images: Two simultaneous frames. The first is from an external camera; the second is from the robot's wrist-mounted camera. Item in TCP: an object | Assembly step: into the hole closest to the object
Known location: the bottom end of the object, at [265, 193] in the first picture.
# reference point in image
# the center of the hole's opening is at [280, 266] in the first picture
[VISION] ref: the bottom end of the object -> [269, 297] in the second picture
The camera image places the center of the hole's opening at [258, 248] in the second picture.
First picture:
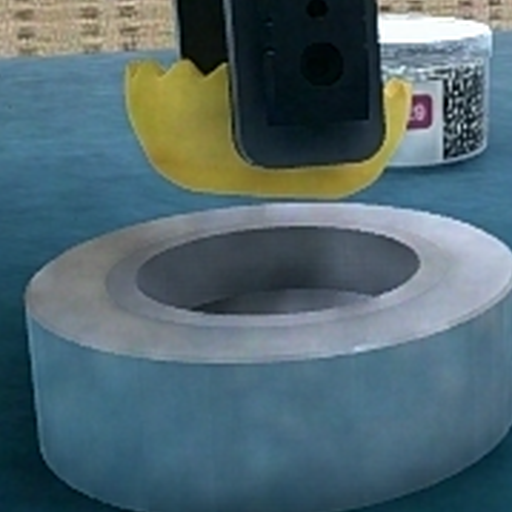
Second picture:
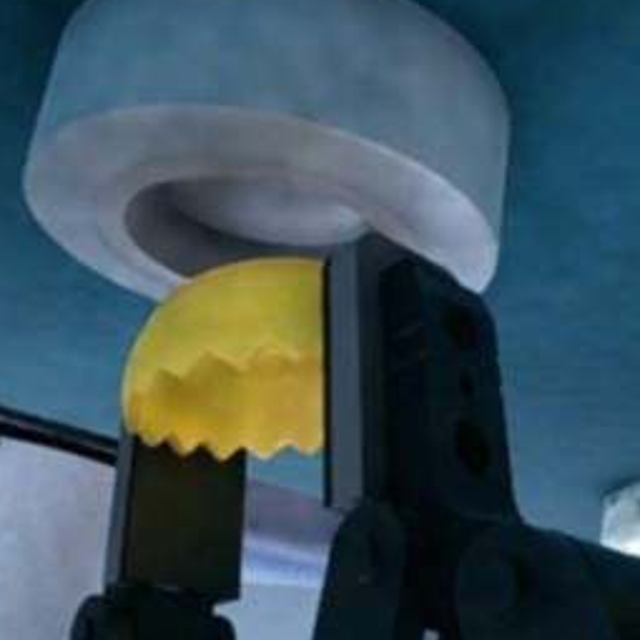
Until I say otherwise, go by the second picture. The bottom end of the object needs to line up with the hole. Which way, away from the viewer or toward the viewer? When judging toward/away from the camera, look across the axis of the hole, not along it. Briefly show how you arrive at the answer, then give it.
The second picture: leading end at [269, 297], hole at [258, 248]
The first picture: leading end at [265, 193], hole at [280, 266]
Let g be the gap along the axis, d the offset away from the second picture's camera, and s the offset to the right in the second picture
s ≈ 3.2 mm
In the second picture it looks 7.4 mm out along the axis: 0.91 g + 0.42 d = 7.4
In the first picture it looks -2.0 mm across the axis (right is positive): 0.7 d + 0.71 s = -2.0
Solving: g = 10.9 mm, d = -6.1 mm
Answer: Away
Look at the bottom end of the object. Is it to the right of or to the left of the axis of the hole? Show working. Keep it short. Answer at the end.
Leading end at [269, 297], hole at [258, 248]
Gap along the axis ≈ 11.0 mm
Pushed straight in, it lands at [280, 236]
Its miss has a component of 18.8 px to the right
Scale that way ≈ 5.95 px/mm
Offset = 18.8 / 5.95 = 3.2 mm
Answer: Right
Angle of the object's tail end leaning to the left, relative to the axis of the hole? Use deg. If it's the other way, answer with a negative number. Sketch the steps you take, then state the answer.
Leading end at [269, 297]
20 mm back along its center line: [280, 414]
If it were straight, that would be at [248, 415]
The difference has a component of 30.7 px to the right
At about 6.5 px/mm, that's 30.7 / 6.5 = 4.7 mm
Its tail end leans asin(4.7 / 20) = 14° that way, so its leading end points to the left
Answer: -14
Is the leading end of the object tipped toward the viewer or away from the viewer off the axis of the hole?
Away
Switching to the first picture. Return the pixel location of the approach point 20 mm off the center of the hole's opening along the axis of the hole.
[275, 150]
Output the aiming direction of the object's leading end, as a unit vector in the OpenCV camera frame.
[-0.06, 1.00, 0.00]
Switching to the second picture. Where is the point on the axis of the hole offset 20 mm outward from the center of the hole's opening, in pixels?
[238, 357]
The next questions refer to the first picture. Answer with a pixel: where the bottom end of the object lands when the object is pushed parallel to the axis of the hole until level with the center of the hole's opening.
[268, 255]
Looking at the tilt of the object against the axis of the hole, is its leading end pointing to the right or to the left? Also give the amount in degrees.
6° left
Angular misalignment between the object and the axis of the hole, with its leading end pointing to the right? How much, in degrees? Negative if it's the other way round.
-6
